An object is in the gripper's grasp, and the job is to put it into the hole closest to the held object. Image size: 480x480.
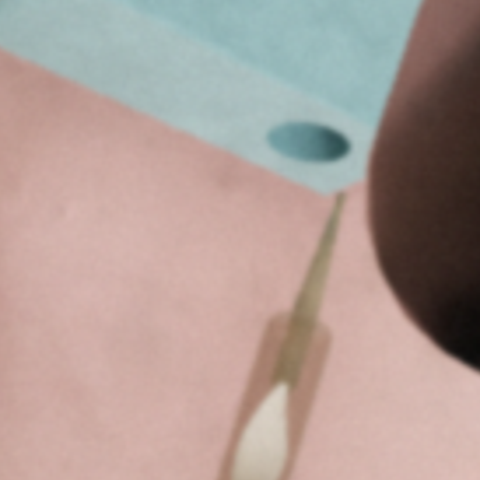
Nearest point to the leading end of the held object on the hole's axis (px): [302, 177]

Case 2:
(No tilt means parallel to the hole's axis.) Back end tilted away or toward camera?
toward

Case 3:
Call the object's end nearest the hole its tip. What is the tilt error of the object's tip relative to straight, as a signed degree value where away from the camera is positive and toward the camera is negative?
+3.6°

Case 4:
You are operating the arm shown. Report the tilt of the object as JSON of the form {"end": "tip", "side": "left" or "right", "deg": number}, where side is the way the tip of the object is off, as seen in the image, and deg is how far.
{"end": "tip", "side": "right", "deg": 7.0}

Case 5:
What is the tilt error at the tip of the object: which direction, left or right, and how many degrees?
Right, 7.0°
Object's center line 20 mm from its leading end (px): [293, 351]
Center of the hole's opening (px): [308, 143]
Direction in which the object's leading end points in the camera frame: [0.31, -0.92, 0.23]
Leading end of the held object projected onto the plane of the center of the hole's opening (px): [348, 159]
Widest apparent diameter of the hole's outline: 84 px
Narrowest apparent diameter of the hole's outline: 39 px
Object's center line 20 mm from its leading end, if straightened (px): [314, 359]

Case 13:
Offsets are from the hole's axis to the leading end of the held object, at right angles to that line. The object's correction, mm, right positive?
-4.8 mm

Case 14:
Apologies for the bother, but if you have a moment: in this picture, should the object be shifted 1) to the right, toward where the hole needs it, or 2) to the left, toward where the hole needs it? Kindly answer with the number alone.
2
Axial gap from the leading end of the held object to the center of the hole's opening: 4.2 mm

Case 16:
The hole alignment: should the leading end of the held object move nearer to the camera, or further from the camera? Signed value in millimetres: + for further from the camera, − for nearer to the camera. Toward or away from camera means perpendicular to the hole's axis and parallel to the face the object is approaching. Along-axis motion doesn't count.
-2.6
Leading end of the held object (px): [342, 193]
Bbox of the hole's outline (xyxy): [266, 122, 350, 162]
